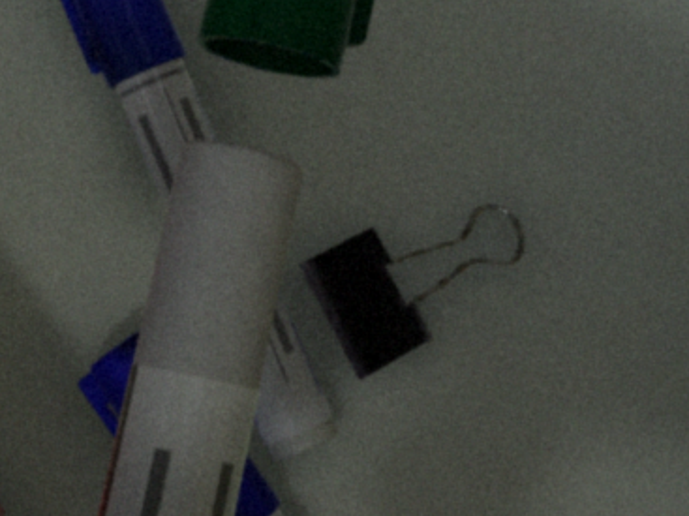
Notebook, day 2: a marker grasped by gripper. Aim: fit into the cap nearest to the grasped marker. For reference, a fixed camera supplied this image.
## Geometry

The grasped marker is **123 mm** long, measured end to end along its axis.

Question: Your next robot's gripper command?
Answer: Shift the marker 2 mm away from the camera. Then guide it straight in.
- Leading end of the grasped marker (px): [243, 153]
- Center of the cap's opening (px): [268, 57]
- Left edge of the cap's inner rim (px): [204, 43]
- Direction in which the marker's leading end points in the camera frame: [0.21, -0.95, 0.24]
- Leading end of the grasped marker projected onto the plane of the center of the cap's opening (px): [266, 53]
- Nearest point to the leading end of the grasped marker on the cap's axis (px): [246, 156]
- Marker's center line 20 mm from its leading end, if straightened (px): [201, 339]
